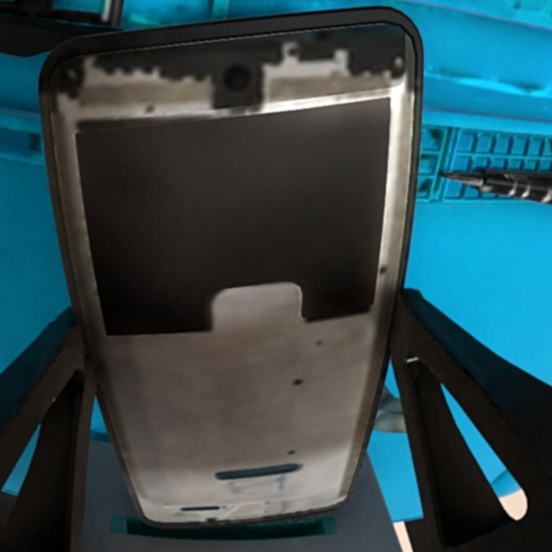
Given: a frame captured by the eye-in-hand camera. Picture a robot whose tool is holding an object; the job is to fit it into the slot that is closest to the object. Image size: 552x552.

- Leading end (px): [246, 517]
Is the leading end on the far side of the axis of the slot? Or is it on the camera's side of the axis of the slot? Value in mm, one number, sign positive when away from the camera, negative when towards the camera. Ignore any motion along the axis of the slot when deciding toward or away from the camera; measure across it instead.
4.3
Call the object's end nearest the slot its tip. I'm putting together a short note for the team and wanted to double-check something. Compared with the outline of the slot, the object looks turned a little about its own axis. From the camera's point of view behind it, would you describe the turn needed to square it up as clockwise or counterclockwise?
Clockwise
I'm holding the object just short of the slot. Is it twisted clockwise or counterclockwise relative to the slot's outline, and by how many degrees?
Counterclockwise, 2 degrees.
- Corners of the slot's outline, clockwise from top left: [125, 516], [322, 518], [325, 533], [123, 533]
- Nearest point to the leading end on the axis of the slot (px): [229, 523]
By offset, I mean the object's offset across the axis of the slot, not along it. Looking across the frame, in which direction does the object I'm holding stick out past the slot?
To the right.
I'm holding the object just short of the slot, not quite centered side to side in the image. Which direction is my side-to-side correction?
Leftward.
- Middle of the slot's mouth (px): [226, 531]
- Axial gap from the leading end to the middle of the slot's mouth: 9.7 mm
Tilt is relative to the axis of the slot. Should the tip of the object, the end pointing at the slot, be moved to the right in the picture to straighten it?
No
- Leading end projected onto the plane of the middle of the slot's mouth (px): [243, 526]
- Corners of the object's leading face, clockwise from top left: [156, 513], [333, 496], [337, 511], [155, 528]
